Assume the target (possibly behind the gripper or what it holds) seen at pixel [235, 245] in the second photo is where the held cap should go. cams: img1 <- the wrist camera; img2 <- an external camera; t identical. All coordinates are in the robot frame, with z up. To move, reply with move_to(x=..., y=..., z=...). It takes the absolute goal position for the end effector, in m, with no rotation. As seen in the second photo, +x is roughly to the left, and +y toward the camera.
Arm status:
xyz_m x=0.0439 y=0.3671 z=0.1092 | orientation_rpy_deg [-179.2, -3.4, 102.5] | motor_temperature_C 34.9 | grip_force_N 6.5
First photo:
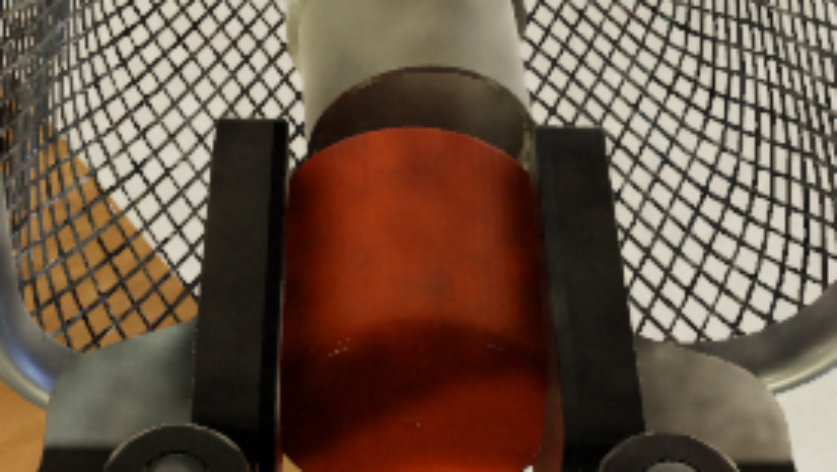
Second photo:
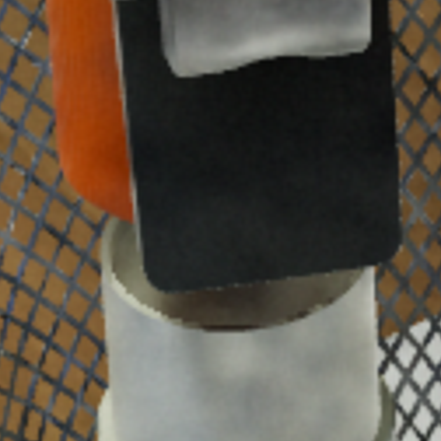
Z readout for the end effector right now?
0.1092 m
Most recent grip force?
6.5 N
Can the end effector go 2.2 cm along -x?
move_to(x=0.0219, y=0.3671, z=0.1092)
